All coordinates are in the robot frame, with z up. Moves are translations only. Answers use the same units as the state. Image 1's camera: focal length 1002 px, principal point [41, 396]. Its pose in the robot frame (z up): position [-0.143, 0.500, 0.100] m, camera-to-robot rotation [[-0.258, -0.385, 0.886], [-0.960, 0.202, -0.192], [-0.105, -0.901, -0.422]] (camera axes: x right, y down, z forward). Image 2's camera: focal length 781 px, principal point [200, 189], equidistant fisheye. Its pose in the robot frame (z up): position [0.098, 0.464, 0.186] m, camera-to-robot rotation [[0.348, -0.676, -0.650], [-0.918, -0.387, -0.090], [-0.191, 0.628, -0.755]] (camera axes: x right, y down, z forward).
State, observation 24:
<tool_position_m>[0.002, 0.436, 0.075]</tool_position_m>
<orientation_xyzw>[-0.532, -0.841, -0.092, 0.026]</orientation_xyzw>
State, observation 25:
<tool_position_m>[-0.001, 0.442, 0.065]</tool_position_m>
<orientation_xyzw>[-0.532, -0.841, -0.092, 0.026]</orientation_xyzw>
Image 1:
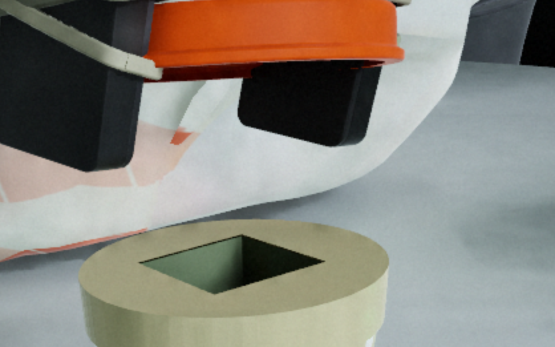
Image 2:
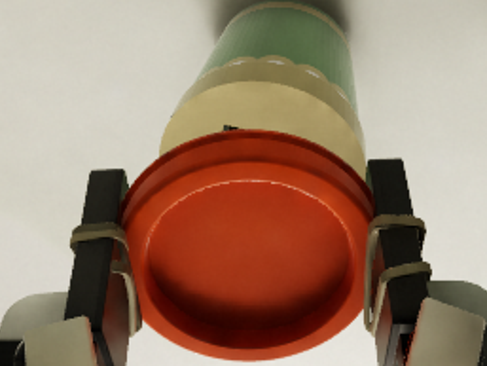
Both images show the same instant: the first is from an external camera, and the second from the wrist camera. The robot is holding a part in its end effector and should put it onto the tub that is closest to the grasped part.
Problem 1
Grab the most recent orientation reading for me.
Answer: [-0.532, -0.841, -0.092, 0.026]
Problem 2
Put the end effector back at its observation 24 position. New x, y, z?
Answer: [0.002, 0.436, 0.075]
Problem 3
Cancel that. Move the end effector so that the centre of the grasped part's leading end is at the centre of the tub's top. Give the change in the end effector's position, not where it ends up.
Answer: [-0.003, 0.000, -0.028]
